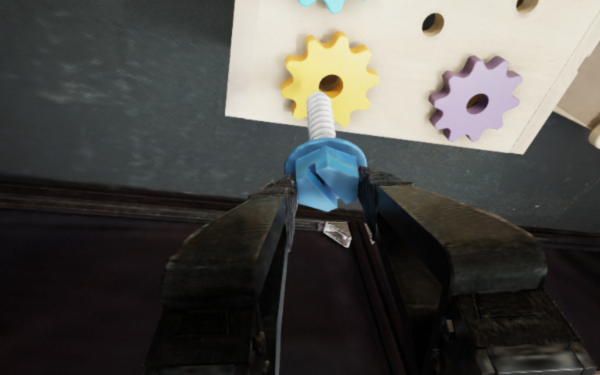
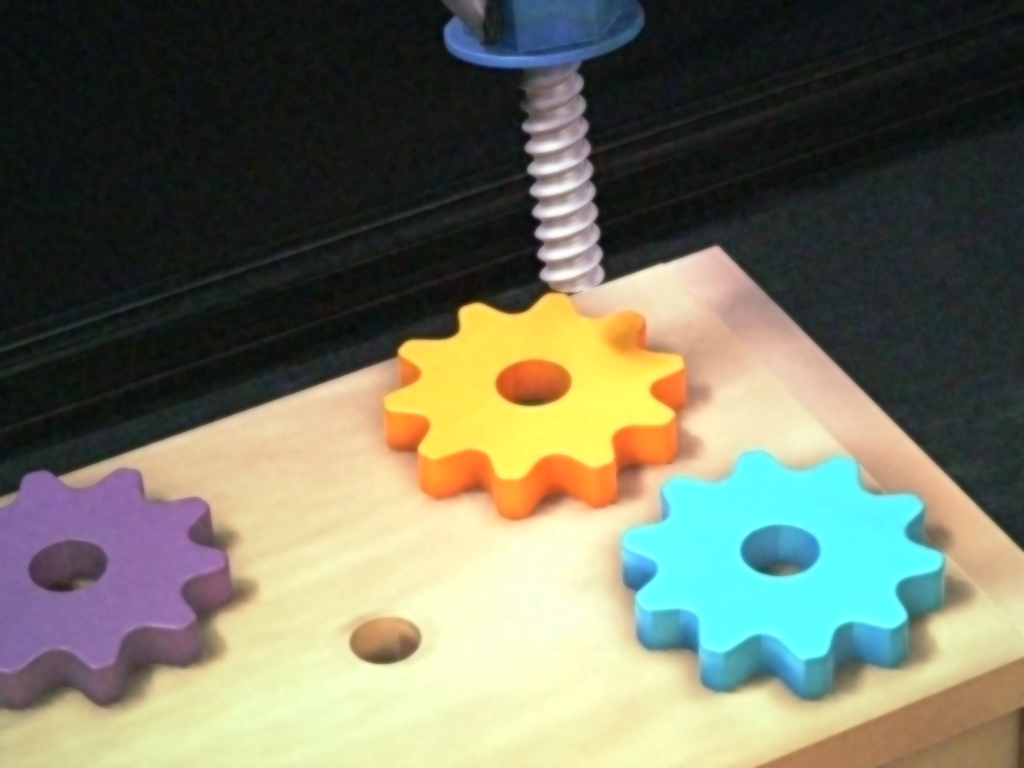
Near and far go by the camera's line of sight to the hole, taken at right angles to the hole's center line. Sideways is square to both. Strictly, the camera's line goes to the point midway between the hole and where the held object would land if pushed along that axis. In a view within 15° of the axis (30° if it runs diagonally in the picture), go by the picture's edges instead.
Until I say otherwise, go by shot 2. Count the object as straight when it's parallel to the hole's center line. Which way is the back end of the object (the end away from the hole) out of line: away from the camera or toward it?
Away from the camera
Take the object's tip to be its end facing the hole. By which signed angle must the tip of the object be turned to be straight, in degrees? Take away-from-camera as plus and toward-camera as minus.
+12°
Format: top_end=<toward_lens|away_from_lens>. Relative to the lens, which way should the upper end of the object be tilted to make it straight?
top_end=toward_lens
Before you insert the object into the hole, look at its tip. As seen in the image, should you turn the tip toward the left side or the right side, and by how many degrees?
The left side, 3 degrees
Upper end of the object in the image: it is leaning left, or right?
left
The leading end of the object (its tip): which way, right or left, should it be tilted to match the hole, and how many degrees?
Left, 3°
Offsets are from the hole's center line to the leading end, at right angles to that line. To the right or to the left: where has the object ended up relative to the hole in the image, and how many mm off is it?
To the right, 8 mm
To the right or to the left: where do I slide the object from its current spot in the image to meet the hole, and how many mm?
To the left, 8 mm
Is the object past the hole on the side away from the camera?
Yes
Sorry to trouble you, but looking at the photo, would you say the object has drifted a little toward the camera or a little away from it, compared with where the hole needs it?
away
